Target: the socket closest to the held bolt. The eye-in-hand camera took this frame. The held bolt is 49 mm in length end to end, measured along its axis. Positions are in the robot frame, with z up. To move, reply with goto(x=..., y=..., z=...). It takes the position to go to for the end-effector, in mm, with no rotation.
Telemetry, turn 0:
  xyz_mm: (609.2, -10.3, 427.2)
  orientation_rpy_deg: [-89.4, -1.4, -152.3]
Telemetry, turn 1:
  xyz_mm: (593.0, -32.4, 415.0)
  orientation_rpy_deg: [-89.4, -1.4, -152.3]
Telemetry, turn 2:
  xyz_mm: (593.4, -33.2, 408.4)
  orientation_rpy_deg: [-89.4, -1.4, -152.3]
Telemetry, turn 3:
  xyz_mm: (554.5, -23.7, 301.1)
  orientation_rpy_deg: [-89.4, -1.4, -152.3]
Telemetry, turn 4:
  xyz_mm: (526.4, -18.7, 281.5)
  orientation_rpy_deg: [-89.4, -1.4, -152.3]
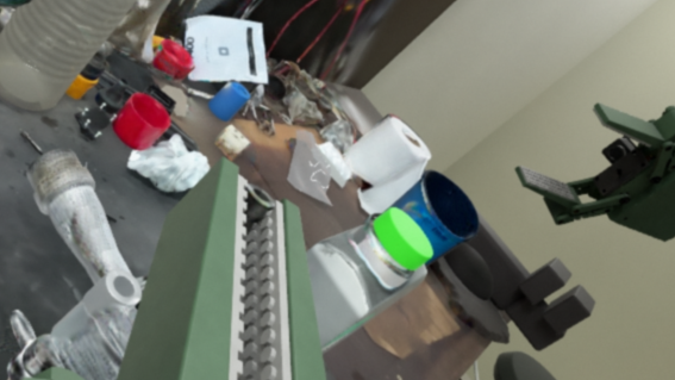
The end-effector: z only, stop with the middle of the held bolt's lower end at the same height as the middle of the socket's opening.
goto(x=526.4, y=-18.7, z=280.0)
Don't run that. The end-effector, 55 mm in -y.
goto(x=526.4, y=-73.7, z=281.5)
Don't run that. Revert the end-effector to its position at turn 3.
goto(x=554.5, y=-23.7, z=301.1)
